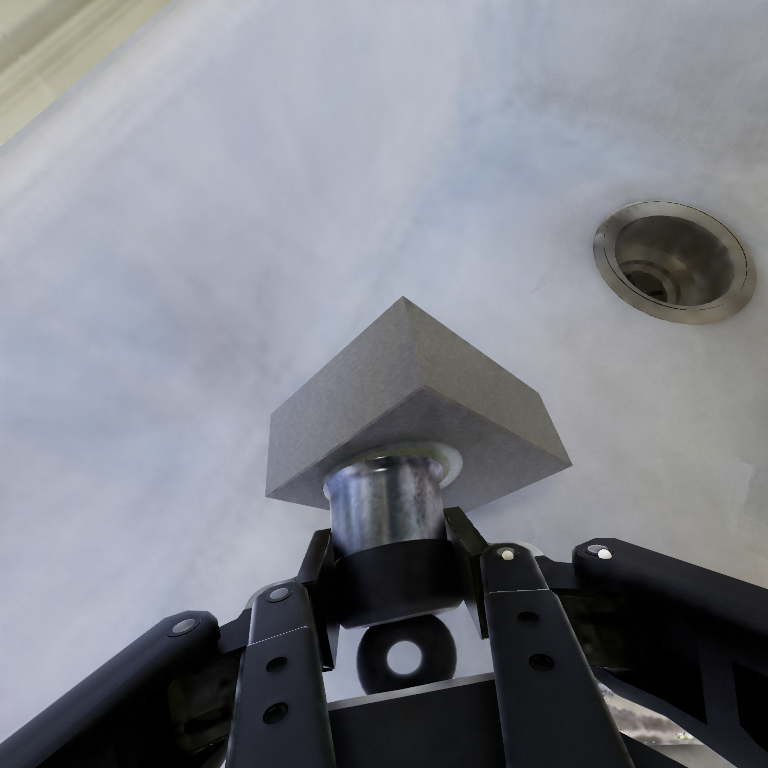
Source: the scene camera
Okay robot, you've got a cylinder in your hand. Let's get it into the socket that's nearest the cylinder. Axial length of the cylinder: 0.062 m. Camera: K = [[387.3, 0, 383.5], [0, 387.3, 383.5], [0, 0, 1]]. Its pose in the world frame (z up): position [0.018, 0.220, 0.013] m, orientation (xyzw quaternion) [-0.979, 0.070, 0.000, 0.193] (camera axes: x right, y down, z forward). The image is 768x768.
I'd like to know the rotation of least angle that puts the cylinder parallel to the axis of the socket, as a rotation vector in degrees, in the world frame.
[-3, 0, 0]
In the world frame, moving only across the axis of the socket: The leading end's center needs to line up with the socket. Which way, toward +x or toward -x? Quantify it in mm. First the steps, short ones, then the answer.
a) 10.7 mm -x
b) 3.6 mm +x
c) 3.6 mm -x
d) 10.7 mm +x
Move to the right ≈ 3.6 mm, along [1.00, 0.00, 0.00]
Move away from the viewer ≈ 5.7 mm, along [0.00, -0.28, -0.96]
x: 3.6 × 1.0 + 5.7 × 0.0 = 3.6 mm
Final answer: b
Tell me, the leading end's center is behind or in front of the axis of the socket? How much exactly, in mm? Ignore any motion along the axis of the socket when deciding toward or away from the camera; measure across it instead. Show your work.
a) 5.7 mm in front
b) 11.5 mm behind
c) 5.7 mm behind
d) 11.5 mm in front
Leading end at (383, 481), socket at (392, 478)
Gap along the axis ≈ 3.5 mm
Pushed straight in, it lands at (382, 472)
Its miss has a component of 6.9 px toward the viewer
Scale that way ≈ 1.21 px/mm
Offset = 6.9 / 1.21 = 5.7 mm
Final answer: a
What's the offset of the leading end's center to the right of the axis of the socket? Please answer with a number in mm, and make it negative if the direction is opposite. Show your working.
Leading end at (383, 481), socket at (392, 478)
Gap along the axis ≈ 3.5 mm
Pushed straight in, it lands at (382, 472)
Its miss has a component of 9.9 px to the left
Scale that way ≈ 2.78 px/mm
Offset = 9.9 / 2.78 = 3.6 mm
Final answer: -3.6
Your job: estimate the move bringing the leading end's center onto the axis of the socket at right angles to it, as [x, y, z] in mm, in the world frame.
[3.6, -1.6, -5.4]
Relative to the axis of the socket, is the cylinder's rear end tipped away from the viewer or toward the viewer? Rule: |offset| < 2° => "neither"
Away
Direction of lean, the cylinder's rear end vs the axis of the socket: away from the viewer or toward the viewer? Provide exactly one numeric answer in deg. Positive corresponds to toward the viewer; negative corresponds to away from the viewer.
-3
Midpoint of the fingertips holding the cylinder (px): (391, 546)
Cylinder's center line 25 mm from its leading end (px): (393, 558)
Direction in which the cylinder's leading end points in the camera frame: [-0.12, -0.81, 0.58]
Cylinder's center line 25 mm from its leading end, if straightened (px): (393, 557)
